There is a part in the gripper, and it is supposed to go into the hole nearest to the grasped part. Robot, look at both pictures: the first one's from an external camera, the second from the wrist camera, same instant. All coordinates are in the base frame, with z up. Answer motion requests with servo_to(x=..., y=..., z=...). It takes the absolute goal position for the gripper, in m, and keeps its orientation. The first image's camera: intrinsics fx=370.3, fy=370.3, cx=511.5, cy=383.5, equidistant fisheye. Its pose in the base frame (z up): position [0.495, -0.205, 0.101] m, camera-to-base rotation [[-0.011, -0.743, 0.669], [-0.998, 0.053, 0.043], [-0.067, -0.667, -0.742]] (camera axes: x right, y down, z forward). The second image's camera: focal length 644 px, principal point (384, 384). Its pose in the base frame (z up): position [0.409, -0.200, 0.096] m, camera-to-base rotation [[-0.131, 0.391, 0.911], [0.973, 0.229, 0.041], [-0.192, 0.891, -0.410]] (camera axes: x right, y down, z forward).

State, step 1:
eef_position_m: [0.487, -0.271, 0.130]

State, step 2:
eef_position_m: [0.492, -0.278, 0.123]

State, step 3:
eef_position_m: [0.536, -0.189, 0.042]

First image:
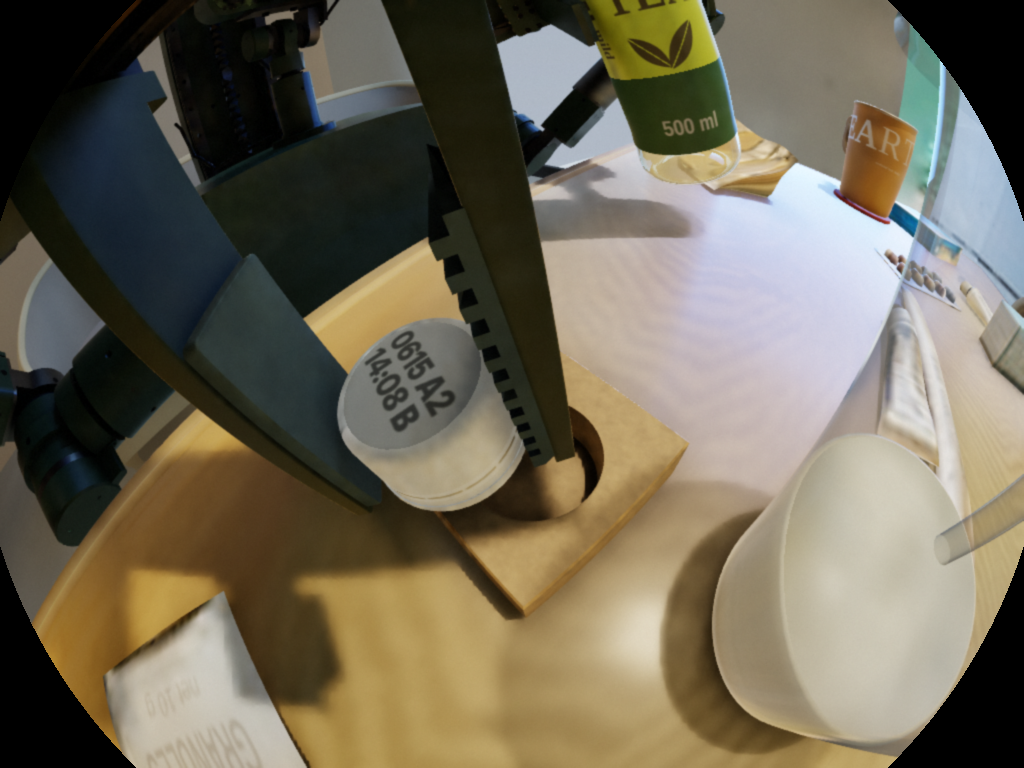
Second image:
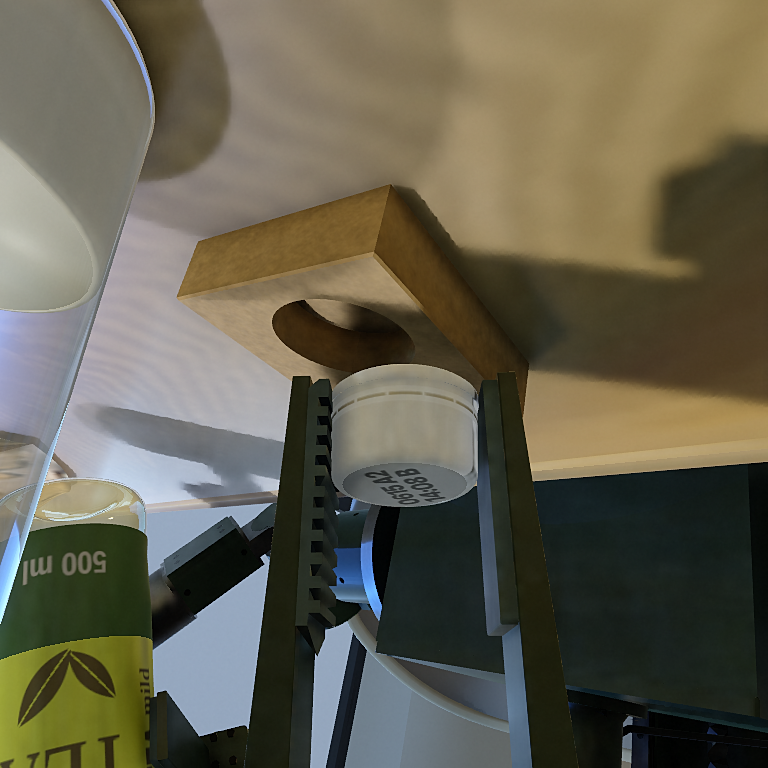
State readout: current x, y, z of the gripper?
[0.536, -0.189, 0.042]
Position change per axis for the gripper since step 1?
[0.049, 0.082, -0.088]
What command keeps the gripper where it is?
servo_to(x=0.536, y=-0.189, z=0.042)
